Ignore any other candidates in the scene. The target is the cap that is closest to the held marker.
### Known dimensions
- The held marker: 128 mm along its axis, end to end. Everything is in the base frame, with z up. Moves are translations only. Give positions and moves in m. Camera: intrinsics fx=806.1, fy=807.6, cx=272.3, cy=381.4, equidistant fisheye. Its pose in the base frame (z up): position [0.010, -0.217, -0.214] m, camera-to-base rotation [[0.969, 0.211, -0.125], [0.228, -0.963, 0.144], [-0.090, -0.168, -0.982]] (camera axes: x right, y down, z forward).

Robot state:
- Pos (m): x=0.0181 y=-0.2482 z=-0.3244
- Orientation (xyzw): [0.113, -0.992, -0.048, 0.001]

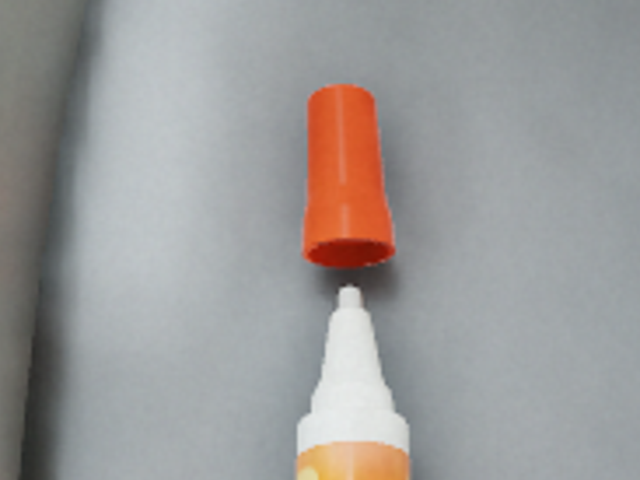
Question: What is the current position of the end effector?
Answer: x=0.0181 y=-0.2482 z=-0.3244
